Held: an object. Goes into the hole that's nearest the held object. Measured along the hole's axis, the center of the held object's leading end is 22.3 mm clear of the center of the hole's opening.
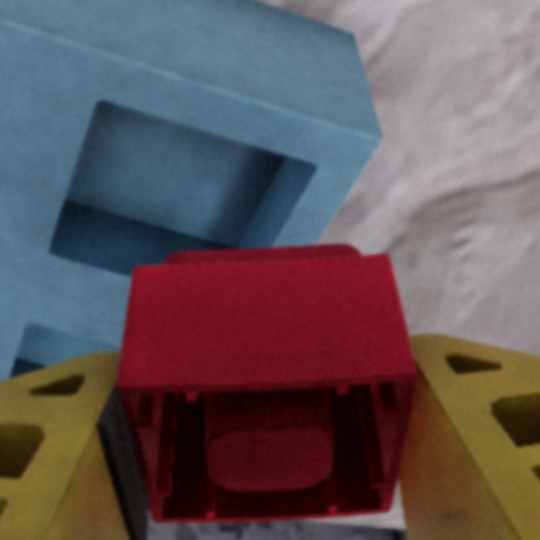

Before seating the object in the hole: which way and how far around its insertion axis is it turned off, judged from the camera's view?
counterclockwise 24°
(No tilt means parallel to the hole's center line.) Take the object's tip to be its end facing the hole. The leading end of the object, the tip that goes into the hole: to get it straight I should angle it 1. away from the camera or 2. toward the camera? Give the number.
2
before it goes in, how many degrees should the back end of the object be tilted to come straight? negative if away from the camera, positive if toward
-4°
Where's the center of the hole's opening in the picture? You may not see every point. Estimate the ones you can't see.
(174, 213)
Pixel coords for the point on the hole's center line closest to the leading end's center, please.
(165, 320)
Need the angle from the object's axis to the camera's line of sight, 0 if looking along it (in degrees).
47
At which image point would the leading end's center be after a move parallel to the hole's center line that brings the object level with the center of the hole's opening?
(259, 209)
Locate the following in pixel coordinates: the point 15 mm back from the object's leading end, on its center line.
(267, 400)
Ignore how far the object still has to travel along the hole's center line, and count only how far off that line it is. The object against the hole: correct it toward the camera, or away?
away
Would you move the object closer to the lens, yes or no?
No
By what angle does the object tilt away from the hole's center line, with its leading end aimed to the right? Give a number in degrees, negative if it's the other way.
0
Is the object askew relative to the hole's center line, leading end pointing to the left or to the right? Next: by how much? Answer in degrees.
0°
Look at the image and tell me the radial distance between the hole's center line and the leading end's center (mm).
14
